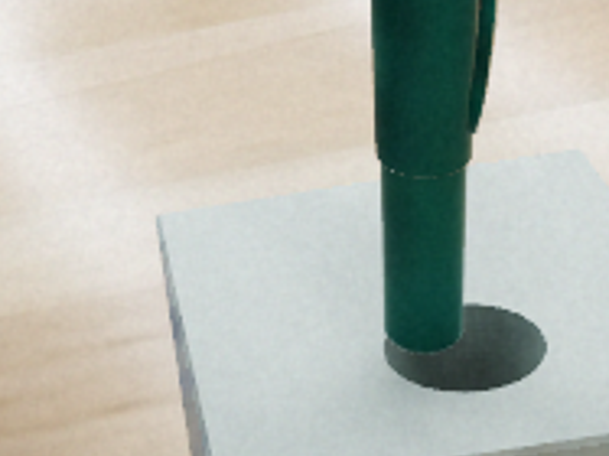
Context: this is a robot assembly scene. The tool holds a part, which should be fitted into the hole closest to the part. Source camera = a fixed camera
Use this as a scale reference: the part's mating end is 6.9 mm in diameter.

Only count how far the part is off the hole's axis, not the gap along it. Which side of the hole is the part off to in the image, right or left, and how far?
Left, 3.0 mm

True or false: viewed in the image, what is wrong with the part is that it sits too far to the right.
False

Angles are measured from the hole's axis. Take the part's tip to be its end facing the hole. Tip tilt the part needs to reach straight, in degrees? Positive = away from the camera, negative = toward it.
-3°

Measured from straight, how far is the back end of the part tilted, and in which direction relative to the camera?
3°, toward the camera

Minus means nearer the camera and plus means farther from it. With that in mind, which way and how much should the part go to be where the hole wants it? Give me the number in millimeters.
+0.8 mm

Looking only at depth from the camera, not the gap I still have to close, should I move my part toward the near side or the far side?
Toward the far side.

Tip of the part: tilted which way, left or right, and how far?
5° to the left

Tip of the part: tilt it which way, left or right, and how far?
5° to the right
